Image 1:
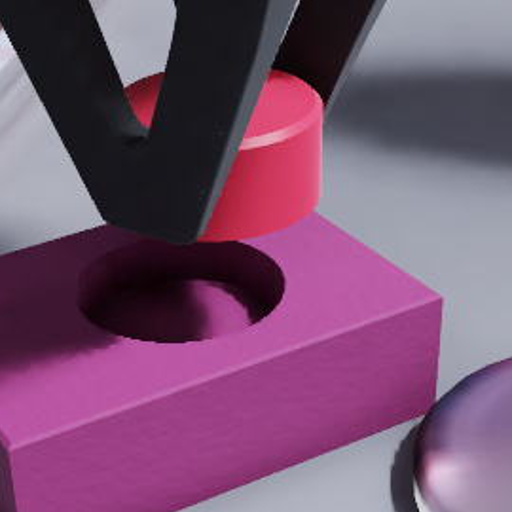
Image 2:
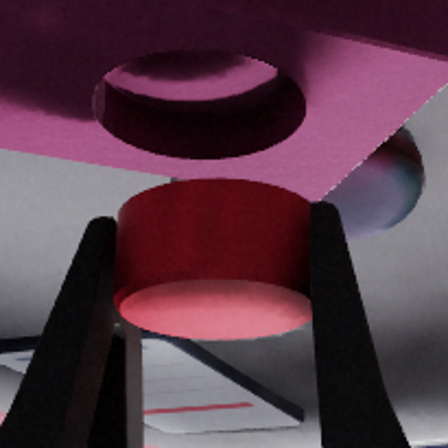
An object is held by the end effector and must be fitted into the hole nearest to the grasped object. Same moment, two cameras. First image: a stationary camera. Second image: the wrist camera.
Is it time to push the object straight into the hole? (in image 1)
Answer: Not yet. Shift the object 6.0 mm to the left and 1.3 mm away from the viewer. Then slide it straight in.
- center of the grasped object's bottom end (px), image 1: (215, 192)
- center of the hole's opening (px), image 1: (179, 285)
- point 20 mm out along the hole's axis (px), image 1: (172, 164)
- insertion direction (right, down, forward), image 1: [0.08, 0.84, 0.54]
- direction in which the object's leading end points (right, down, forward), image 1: [0.07, 0.84, 0.53]
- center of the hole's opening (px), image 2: (199, 110)
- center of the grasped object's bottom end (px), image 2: (218, 222)
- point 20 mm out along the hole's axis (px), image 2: (196, 234)
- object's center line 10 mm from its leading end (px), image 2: (217, 285)
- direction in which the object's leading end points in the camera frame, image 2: [0.00, -0.93, 0.36]
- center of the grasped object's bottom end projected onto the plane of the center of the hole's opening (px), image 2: (219, 128)
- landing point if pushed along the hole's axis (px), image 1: (218, 287)
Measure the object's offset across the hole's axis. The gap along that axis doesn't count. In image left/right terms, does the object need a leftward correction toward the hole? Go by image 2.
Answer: Yes
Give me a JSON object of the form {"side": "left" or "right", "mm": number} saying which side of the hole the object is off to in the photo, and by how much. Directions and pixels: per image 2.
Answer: {"side": "right", "mm": 3.2}
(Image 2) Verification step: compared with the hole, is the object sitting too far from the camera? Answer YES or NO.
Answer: YES
